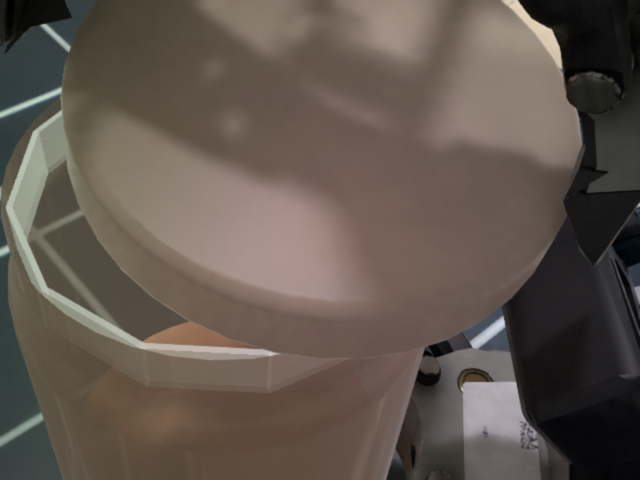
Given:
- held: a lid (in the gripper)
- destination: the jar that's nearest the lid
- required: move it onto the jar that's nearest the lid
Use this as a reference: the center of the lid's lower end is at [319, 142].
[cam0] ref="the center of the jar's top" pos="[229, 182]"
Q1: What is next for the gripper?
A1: Tilt the lid's back end 4 degrees to the left and 8 degrees away from the viewer, pivoting on its bottom. Move the lid 19.7 mm to the left and 2.2 mm away from the viewer. Then slide it straight on.
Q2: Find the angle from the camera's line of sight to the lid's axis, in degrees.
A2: 41 degrees
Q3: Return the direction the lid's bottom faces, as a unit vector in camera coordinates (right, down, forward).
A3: [-0.15, 0.55, 0.82]
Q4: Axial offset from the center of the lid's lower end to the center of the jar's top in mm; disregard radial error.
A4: 15.9 mm
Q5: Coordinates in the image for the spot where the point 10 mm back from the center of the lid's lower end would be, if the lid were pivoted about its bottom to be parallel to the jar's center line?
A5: [323, 106]
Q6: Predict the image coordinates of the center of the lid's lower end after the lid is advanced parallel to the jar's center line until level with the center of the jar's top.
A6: [314, 193]
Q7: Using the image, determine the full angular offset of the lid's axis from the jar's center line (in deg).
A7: 9 degrees
